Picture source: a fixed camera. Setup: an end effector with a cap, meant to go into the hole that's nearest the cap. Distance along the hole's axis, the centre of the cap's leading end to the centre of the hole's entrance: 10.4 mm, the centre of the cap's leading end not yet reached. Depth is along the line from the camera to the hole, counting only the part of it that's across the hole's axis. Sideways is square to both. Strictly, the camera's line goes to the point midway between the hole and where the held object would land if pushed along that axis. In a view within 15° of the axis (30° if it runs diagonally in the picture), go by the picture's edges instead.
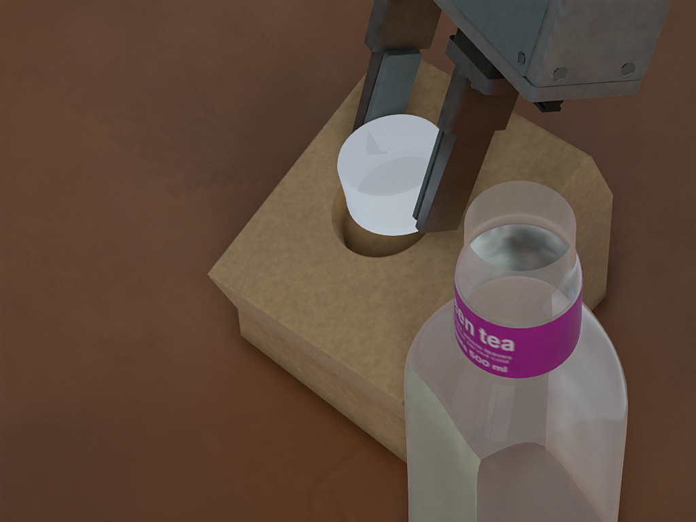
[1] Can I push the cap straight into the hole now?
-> No. Tilt the cap's back end 12.8° to the left and 8.7° nearer to the camera, pivoting on its leading end. Shift the cap 8 mm to the left and 7 mm further from the camera. Then guide it straight in.
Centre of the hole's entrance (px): (385, 205)
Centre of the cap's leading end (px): (402, 192)
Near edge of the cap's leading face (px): (429, 226)
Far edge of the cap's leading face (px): (376, 159)
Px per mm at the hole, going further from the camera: 2.3
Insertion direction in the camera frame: [0.33, 0.43, 0.84]
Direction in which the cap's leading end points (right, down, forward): [0.21, 0.64, 0.73]
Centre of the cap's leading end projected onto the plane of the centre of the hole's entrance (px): (412, 205)
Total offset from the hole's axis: 10 mm
